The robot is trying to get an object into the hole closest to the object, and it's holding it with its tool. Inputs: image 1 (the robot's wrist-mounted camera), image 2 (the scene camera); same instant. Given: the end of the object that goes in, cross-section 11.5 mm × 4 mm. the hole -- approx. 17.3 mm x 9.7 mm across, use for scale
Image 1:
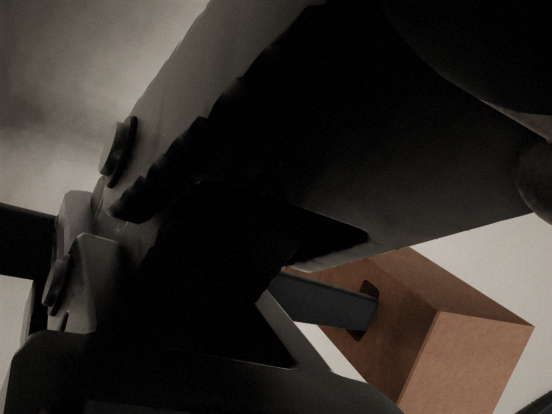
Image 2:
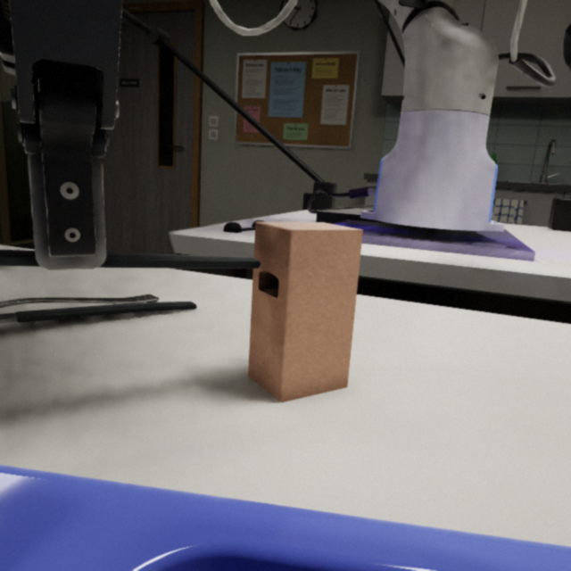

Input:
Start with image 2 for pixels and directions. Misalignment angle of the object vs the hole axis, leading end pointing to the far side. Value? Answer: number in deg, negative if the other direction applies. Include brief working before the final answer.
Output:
If it were straight, the object would be seen about 61° from end-on
It's seen about 65° from end-on
Its back end leans 65 - 61 = 4° to the far side, so its leading end points to the near side
Final answer: -4
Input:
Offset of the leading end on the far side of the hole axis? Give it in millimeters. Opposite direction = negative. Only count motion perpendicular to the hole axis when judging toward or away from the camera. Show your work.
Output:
Image 2: leading end at (257, 262), hole at (268, 283)
Image 1: leading end at (372, 314), hole at (362, 311)
Let g be the gap along the axis, d the offset away from image 2's camera, and s the offset downward in image 2
s ≈ -9.5 mm
In image 2 it looks 4.3 mm out along the axis: 0.86 g + 0.5 d + 0.01 s = 4.3
In image 1 it looks 0.5 mm across the axis (down is positive): -0.98 d - 0.19 s = 0.5
Solving: g = 4.3 mm, d = 1.3 mm
Final answer: 1.3
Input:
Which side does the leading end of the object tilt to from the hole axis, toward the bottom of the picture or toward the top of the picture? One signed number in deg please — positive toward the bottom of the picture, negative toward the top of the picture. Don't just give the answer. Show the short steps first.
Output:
Leading end at (257, 262)
50 mm back along its center line: (139, 259)
If it were straight, that would be at (141, 267)
The difference has a component of 8.3 px toward the top of the picture
At about 2.62 px/mm, that's 8.3 / 2.62 = 3.2 mm
Its back end leans asin(3.2 / 50) = 4° that way, so its leading end points toward the bottom of the picture
Final answer: 4
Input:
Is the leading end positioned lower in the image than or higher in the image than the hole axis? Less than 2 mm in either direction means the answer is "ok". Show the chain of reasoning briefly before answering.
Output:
Leading end at (257, 262), hole at (268, 283)
Gap along the axis ≈ 4.3 mm
Pushed straight in, it lands at (265, 261)
Its miss has a component of 21.5 px toward the top of the picture
Scale that way ≈ 2.27 px/mm
Offset = 21.5 / 2.27 = 9.5 mm
Final answer: higher
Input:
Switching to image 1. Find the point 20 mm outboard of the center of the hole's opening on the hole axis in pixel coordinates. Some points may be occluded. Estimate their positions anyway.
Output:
(306, 303)
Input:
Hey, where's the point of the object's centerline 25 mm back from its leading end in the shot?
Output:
(300, 299)
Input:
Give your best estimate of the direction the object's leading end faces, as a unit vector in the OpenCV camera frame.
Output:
[0.82, 0.26, 0.52]
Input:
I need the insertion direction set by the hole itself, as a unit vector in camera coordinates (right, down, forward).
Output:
[0.86, 0.21, 0.46]
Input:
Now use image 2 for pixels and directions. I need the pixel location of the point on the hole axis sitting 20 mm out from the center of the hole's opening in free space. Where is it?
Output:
(227, 286)
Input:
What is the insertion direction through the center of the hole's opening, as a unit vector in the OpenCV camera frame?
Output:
[0.84, -0.07, 0.53]
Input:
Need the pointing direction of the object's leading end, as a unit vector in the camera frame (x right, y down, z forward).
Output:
[0.88, 0.00, 0.48]
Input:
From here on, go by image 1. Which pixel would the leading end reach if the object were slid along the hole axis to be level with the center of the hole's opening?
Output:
(384, 316)
